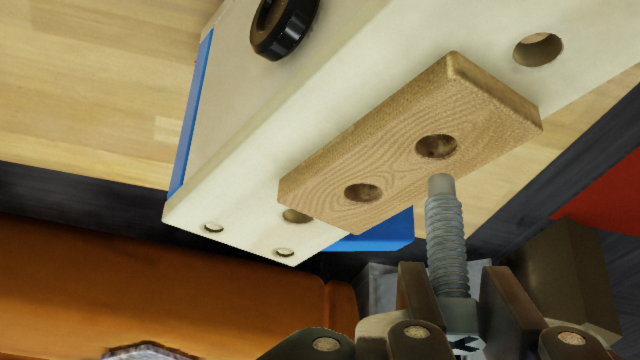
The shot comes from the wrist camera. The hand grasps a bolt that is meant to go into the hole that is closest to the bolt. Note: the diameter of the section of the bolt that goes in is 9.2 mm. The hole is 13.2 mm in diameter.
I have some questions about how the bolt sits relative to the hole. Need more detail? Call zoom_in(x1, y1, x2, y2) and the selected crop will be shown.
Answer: zoom_in(340, 100, 540, 300)
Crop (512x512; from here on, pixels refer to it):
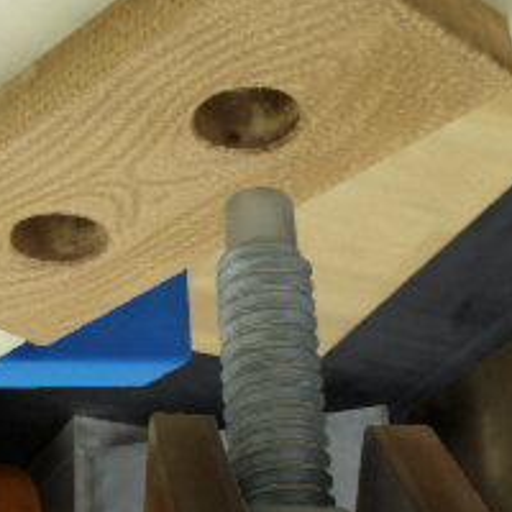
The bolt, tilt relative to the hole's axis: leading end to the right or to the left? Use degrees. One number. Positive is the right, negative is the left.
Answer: 0
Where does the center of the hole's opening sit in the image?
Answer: x=247, y=121
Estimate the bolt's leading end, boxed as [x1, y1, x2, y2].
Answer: [222, 184, 293, 222]
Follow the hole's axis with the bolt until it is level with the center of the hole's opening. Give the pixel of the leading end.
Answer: x=251, y=129
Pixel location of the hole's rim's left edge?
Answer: x=193, y=126
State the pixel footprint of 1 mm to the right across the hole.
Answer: 8.2
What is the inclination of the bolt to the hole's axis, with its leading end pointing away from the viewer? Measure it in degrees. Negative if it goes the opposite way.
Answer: 0
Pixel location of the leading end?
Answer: x=257, y=204
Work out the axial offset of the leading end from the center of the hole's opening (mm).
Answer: 11.2 mm
